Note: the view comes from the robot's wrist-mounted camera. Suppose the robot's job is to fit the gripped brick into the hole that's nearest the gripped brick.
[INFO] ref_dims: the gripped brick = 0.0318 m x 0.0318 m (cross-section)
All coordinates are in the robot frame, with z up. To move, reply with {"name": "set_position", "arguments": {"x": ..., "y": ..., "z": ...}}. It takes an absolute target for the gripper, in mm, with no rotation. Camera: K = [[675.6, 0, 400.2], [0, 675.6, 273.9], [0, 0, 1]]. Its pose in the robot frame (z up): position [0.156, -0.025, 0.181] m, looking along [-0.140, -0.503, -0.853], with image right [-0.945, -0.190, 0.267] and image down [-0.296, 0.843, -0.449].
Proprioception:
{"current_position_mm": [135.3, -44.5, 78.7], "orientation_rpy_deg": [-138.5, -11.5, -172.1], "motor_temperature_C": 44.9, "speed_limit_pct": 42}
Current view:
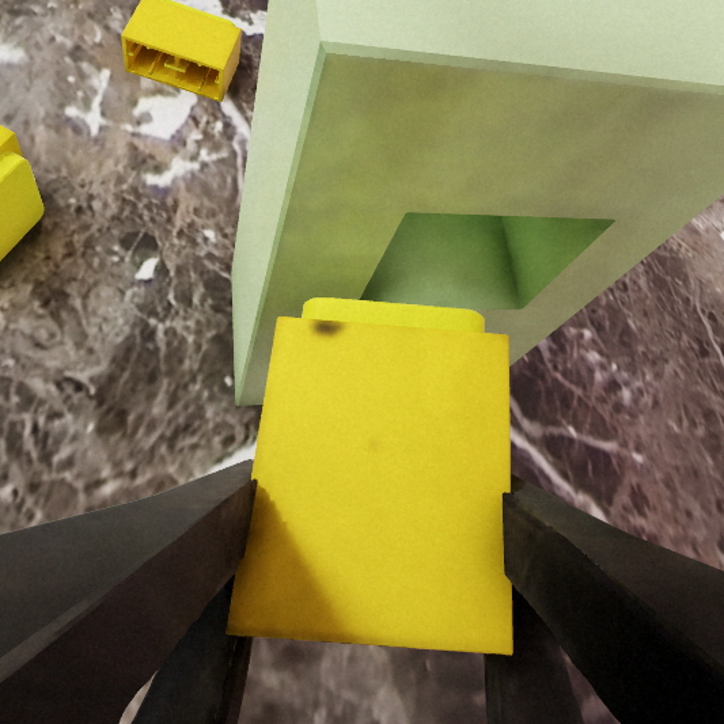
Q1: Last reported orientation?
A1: [-138.5, -11.5, -172.1]
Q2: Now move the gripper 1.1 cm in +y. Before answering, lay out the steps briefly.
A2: Now at [135.3, -44.5, 78.7]
Move by [0.0, 11.0, 0.0]
x: 135.3 + 0.0 = 135.3
y: -44.5 + 11.0 = -33.5
z: 78.7 + 0.0 = 78.7
So: {"name": "set_position", "arguments": {"x": 135.3, "y": -33.5, "z": 78.7}}
